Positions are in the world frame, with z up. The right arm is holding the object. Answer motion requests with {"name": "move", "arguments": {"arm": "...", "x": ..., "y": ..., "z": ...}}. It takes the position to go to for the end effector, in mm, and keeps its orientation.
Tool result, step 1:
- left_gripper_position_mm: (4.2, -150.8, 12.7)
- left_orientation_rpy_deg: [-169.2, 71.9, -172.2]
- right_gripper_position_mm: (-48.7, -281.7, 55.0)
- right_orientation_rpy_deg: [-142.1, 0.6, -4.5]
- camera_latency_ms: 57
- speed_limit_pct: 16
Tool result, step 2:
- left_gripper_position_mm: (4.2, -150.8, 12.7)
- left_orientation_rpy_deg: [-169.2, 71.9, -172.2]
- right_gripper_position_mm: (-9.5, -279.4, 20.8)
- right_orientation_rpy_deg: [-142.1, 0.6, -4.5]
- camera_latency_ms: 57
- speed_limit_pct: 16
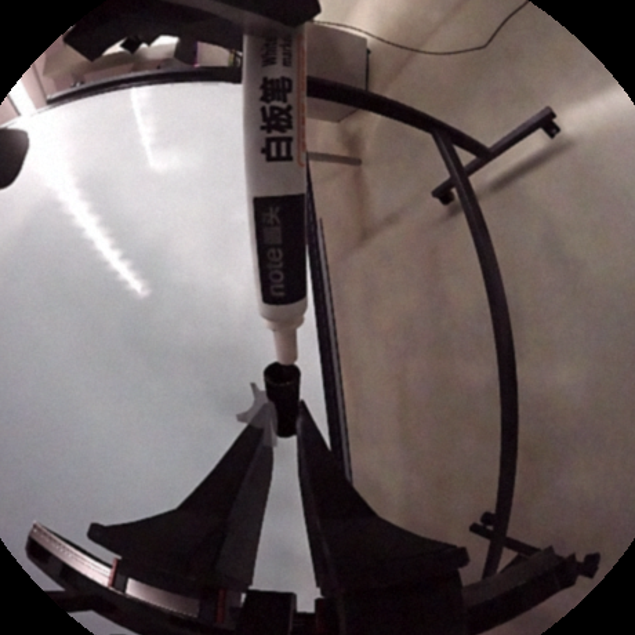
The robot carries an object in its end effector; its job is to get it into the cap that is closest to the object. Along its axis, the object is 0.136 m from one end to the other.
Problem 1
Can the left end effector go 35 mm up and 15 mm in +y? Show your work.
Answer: Now at (4.2, -150.8, 12.7)
Move by (0.0, 15.0, 35.0)
x: 4.2 + 0.0 = 4.2
y: -150.8 + 15.0 = -135.8
z: 12.7 + 35.0 = 47.7
Answer: {"name": "move", "arguments": {"arm": "left", "x": 4.2, "y": -135.8, "z": 47.7}}
